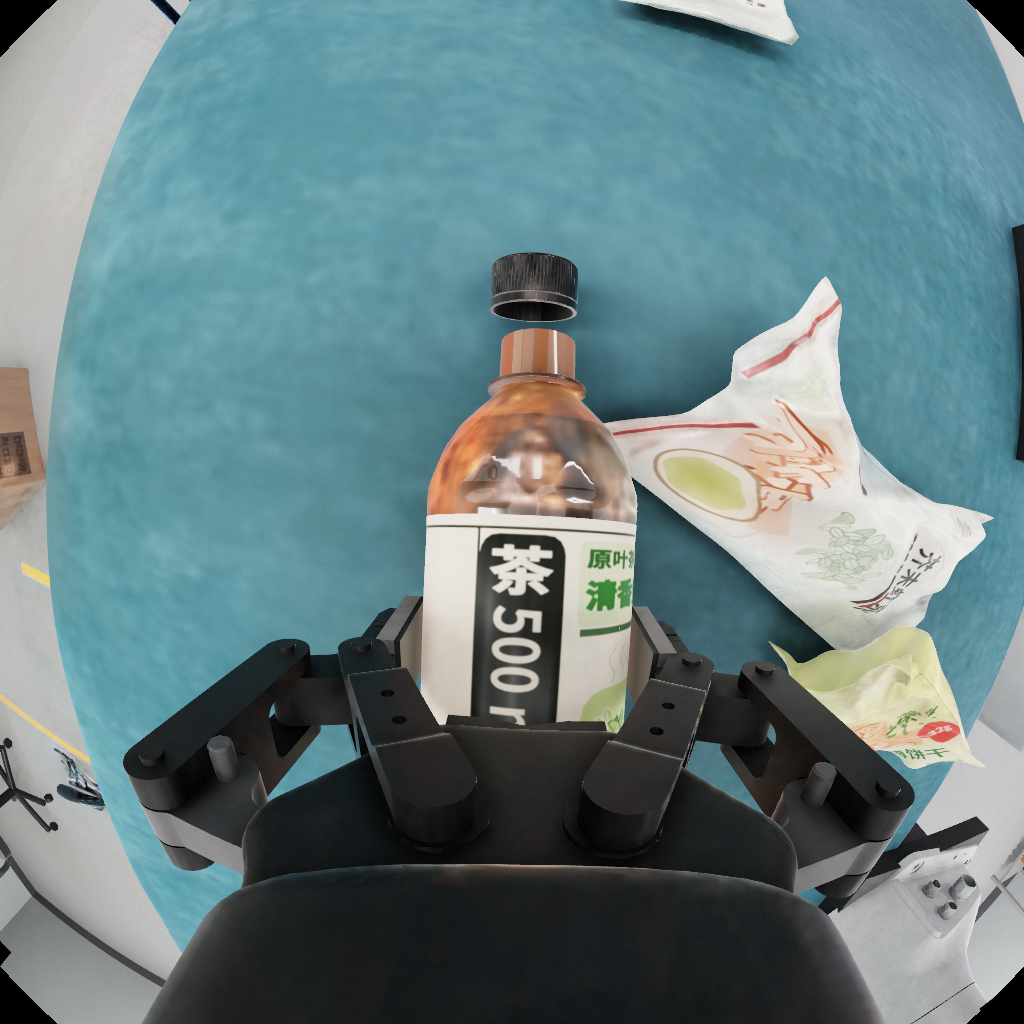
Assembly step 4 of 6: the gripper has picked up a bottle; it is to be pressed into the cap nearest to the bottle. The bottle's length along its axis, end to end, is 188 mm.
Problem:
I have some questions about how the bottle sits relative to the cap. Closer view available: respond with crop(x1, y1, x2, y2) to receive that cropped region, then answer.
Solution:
crop(360, 230, 760, 630)
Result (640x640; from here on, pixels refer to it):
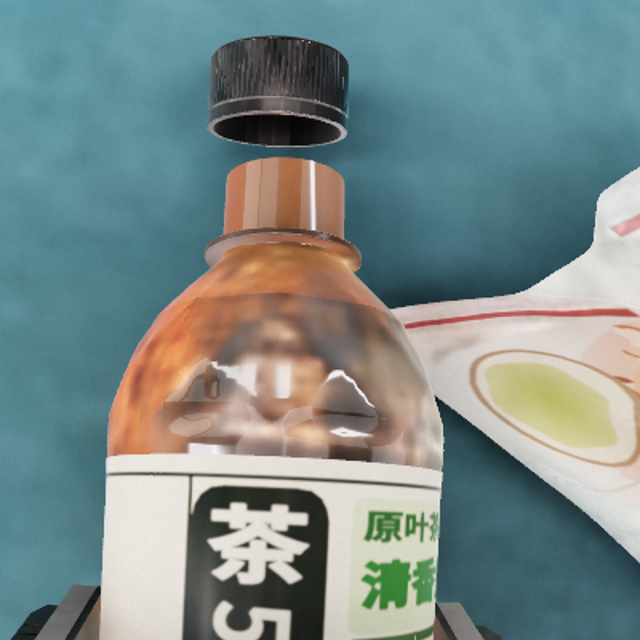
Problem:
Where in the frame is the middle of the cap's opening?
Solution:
(277, 131)
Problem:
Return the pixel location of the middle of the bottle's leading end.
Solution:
(285, 183)
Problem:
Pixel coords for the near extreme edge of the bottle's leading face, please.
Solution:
(286, 157)
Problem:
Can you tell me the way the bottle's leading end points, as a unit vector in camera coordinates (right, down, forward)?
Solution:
[0.05, -1.00, 0.07]
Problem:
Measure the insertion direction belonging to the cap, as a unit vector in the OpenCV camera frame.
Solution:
[0.04, -0.98, -0.17]
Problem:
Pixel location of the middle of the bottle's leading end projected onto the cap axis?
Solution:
(275, 182)
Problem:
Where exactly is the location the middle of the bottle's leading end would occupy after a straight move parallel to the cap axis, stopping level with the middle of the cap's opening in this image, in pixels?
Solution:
(287, 132)
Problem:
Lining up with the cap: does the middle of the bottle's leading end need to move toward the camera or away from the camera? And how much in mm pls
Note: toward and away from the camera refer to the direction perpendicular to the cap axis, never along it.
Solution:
0.5 mm toward
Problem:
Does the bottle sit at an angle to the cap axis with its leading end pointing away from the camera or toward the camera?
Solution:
away
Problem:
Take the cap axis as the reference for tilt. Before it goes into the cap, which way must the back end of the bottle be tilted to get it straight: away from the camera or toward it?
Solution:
The back end must be tilted 14° away from the camera.
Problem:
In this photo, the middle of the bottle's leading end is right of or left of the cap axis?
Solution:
right
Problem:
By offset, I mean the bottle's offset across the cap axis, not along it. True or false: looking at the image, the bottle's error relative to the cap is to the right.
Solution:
True
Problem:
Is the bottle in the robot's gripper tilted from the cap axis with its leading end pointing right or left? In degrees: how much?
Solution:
0°
